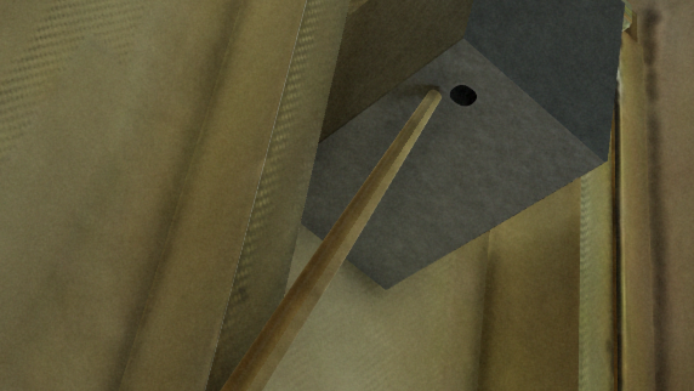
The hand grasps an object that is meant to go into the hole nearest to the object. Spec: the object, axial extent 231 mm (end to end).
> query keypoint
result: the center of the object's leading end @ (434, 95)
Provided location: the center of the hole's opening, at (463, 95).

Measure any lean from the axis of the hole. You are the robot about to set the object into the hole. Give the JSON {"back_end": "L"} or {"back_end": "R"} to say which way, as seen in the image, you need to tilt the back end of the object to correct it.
{"back_end": "R"}
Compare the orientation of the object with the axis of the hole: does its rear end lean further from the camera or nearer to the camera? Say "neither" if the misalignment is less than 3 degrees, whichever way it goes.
further
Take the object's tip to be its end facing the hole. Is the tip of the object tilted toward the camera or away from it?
toward
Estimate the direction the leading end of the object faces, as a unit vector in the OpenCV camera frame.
[0.46, -0.59, 0.67]
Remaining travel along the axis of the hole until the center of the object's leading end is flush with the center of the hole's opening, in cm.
0.15 cm
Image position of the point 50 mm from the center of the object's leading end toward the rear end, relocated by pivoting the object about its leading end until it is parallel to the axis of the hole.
(381, 280)
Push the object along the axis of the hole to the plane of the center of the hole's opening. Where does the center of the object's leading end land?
(436, 90)
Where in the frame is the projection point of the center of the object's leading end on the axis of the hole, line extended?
(462, 100)
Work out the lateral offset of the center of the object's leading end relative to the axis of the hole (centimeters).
0.55 cm
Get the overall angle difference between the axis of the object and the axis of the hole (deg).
13 degrees
